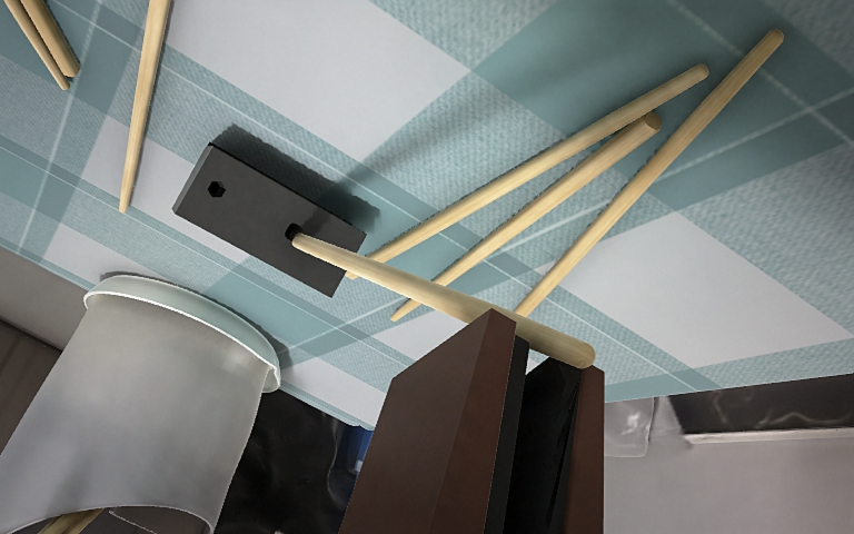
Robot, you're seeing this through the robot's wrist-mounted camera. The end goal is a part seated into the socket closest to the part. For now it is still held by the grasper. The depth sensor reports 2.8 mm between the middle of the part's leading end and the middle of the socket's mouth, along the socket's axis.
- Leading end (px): [300, 241]
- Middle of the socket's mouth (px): [294, 233]
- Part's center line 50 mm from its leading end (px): [331, 253]
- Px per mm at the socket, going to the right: 2.9
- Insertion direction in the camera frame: [-0.30, -0.12, 0.95]
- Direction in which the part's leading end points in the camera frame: [-0.31, -0.10, 0.95]
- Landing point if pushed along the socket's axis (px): [298, 240]
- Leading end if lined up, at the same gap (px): [296, 233]
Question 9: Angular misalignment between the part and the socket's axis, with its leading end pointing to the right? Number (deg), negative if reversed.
-1
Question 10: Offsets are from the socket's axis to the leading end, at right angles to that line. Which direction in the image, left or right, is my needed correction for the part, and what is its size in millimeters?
Left, 1 mm
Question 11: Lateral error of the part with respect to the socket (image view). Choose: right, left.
Right
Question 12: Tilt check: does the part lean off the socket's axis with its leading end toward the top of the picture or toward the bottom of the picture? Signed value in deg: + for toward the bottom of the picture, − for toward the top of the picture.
2
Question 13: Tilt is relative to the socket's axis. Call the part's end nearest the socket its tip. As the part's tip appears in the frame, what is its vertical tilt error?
Tip tilted down
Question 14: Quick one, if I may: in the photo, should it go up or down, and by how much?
Up, 3 mm
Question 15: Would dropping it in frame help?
No
